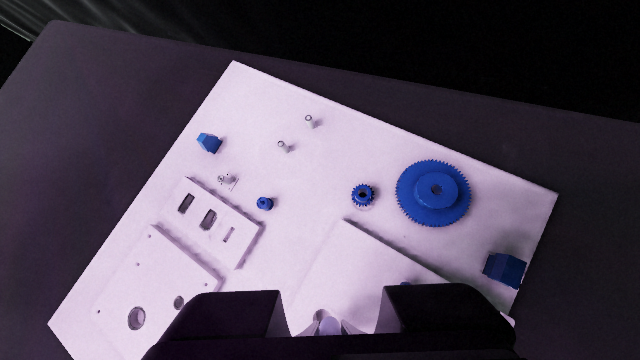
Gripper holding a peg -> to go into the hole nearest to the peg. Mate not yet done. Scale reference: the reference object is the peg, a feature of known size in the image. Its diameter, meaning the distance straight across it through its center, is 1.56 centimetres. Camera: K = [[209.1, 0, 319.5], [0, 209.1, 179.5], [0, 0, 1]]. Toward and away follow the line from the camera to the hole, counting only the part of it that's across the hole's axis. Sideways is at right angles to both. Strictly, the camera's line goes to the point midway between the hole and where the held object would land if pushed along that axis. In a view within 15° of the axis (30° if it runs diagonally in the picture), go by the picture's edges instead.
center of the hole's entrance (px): (322, 320)
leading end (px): (329, 328)
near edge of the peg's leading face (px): (333, 317)
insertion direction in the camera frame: [0.18, 0.24, 0.95]
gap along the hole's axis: 0.024 m
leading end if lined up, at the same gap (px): (317, 333)
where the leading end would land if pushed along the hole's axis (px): (333, 316)

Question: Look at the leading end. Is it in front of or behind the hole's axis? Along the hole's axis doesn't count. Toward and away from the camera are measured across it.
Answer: in front

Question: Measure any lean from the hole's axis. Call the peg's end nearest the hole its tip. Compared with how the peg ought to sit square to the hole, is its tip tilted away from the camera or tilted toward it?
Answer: Away from the camera

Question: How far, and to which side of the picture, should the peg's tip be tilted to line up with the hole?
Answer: 5° to the right

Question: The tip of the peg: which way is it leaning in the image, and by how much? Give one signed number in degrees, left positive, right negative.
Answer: 5°
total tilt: 12°
